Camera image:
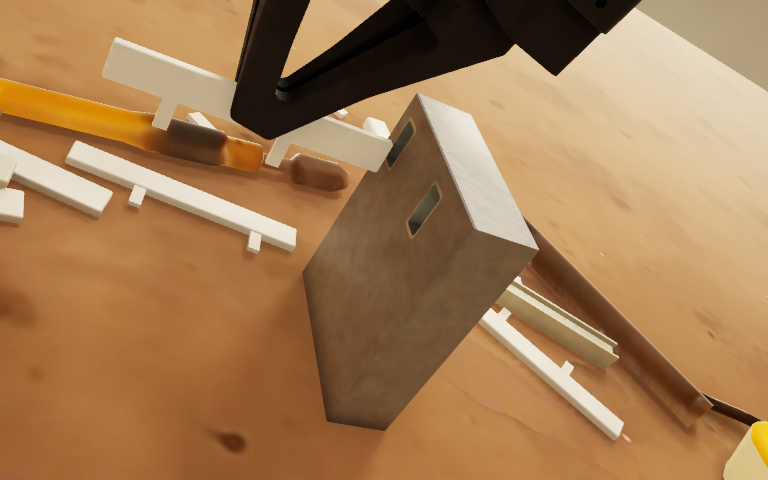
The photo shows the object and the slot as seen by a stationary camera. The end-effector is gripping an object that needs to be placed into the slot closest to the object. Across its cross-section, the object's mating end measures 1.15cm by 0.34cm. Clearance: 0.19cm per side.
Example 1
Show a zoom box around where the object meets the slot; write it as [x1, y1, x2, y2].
[270, 60, 460, 250]
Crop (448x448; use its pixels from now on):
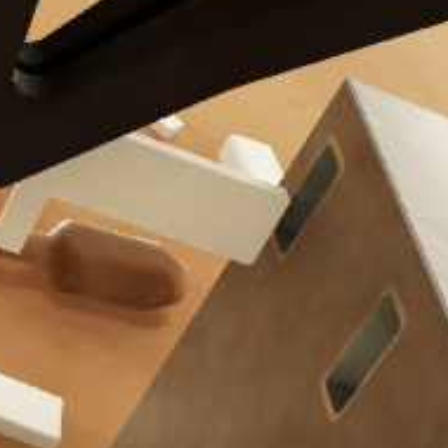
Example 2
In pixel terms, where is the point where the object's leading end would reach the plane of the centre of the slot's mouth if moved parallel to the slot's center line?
(291, 236)
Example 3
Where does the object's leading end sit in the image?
(270, 228)
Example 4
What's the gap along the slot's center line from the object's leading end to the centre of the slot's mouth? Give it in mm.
3.4 mm
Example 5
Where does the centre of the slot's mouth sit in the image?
(306, 199)
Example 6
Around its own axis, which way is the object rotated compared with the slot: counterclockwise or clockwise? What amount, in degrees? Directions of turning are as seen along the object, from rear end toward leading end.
Counterclockwise, 1.9°
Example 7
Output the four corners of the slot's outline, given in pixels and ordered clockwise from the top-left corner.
(329, 140), (341, 170), (283, 257), (273, 227)
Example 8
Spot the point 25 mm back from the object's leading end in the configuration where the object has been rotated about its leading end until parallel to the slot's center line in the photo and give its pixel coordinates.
(104, 168)
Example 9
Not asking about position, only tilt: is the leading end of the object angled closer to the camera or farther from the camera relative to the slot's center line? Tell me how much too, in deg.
Closer, 1.4°
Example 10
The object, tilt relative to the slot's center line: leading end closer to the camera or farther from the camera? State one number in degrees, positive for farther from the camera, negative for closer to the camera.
-1.4
